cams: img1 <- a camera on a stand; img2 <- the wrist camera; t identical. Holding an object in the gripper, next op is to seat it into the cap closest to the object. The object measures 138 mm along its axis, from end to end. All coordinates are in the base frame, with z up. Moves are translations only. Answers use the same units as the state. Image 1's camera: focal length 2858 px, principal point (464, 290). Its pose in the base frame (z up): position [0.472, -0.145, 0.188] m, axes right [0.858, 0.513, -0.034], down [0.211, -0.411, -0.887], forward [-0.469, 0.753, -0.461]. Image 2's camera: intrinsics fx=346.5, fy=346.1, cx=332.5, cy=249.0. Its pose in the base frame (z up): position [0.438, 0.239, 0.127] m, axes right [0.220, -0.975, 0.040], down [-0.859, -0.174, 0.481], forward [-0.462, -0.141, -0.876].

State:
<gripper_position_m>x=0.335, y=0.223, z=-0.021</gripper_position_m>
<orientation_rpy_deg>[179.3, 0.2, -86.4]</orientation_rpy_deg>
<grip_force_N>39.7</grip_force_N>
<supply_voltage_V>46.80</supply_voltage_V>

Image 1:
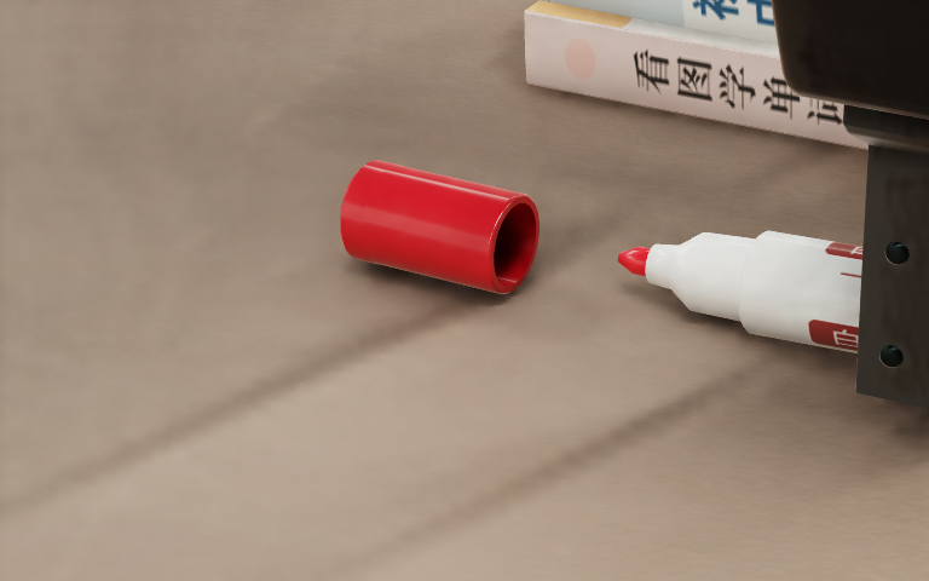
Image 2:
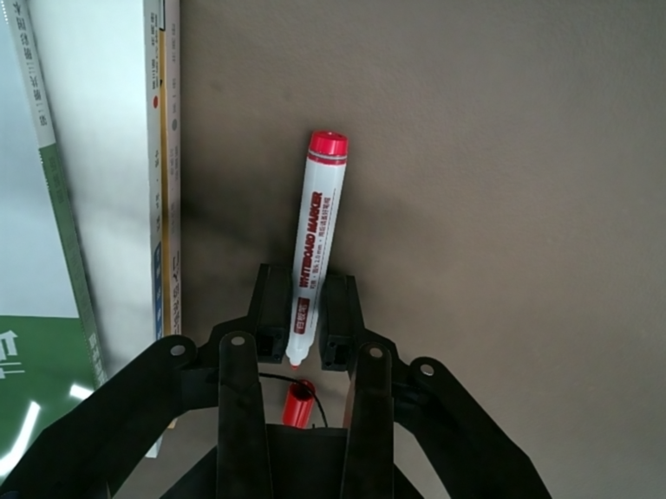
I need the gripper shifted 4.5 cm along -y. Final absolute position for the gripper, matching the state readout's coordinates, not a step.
x=0.335, y=0.178, z=-0.021
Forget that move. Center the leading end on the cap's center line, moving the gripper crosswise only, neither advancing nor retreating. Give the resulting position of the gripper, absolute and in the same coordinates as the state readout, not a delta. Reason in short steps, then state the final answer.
Now at x=0.335, y=0.223, z=-0.021
Move by x=0.000, y=-0.008, z=0.002
x: 0.335 + 0.000 = 0.335
y: 0.223 - 0.008 = 0.215
z: -0.021 + 0.002 = -0.019
So: x=0.335, y=0.215, z=-0.019
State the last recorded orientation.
[179.3, 0.2, -86.4]
